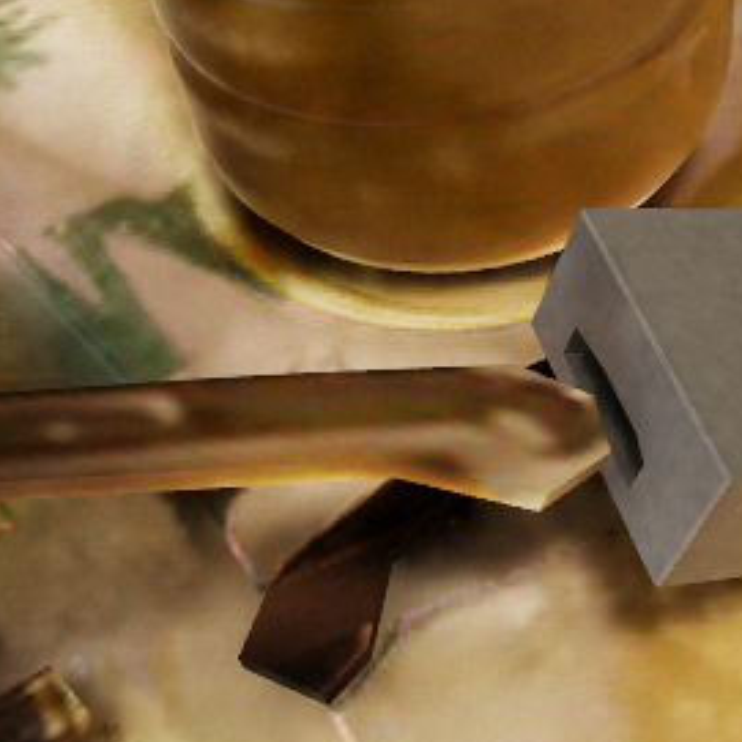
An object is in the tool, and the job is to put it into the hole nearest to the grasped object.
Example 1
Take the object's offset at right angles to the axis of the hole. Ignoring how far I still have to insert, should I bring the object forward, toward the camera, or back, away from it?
I should bring it back.
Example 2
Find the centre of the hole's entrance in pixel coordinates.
x=603, y=402
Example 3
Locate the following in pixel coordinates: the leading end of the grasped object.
x=601, y=427
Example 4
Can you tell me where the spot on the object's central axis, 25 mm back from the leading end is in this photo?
x=377, y=444
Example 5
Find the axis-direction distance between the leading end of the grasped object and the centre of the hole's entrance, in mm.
1.2
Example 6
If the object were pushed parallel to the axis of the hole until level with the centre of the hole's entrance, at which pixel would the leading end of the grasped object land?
x=611, y=426
